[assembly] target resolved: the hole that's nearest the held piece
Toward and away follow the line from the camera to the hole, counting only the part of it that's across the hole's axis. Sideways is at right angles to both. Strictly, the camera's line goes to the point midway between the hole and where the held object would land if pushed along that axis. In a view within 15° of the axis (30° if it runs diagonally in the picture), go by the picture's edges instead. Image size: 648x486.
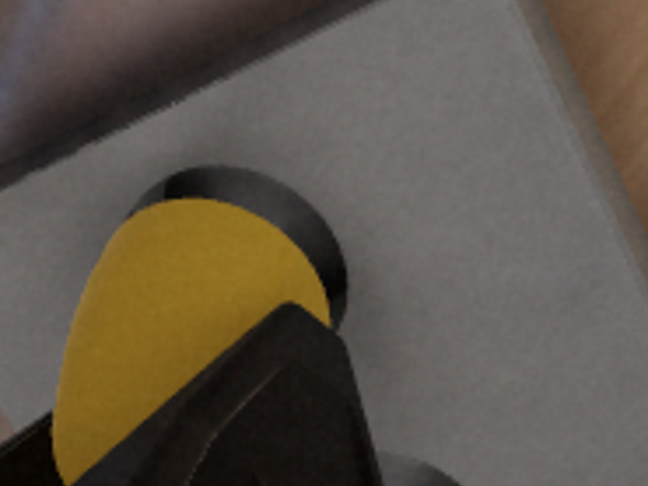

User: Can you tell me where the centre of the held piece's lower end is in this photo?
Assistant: (213, 305)

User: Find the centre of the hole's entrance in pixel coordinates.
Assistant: (229, 278)

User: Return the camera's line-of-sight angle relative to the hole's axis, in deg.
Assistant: 31

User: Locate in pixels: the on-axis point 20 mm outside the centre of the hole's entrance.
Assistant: (186, 348)

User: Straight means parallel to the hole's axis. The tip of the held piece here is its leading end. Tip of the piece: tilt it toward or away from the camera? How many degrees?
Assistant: Away, 4°

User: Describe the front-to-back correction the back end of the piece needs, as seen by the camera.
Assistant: Leaning toward the camera

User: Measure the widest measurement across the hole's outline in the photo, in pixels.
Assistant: 240

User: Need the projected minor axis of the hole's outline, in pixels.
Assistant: 205

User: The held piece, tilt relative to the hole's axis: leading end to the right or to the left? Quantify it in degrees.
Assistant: 1 deg right

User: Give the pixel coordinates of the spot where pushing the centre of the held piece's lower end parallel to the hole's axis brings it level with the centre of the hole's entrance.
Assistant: (231, 275)

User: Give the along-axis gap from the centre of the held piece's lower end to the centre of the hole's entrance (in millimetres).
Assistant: 9.2

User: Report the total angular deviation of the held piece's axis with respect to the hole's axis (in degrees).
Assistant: 4
